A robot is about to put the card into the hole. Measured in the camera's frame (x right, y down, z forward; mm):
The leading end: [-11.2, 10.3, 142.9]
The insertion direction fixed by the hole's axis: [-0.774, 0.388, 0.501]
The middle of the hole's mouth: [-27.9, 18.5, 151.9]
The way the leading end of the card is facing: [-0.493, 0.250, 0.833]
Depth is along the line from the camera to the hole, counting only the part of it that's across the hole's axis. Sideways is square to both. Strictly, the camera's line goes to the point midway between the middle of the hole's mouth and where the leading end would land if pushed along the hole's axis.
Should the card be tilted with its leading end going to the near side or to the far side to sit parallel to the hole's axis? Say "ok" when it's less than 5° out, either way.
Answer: Near side
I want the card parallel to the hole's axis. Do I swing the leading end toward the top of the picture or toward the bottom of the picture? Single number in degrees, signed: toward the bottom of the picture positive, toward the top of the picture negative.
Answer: 1
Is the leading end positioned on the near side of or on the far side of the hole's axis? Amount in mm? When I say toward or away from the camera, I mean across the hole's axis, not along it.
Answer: Far side, 2 mm
